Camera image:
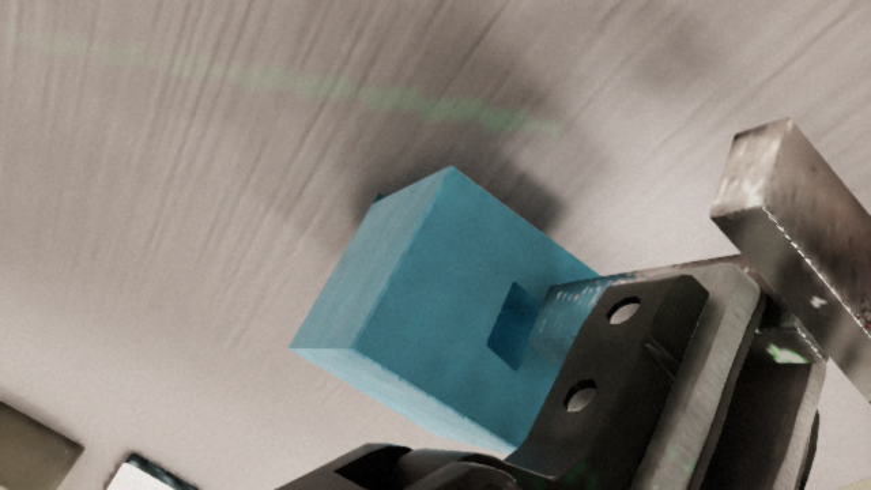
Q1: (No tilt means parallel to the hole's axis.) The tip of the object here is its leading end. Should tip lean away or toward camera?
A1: away
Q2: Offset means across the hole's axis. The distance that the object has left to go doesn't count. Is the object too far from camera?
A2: Yes
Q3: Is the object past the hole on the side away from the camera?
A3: Yes
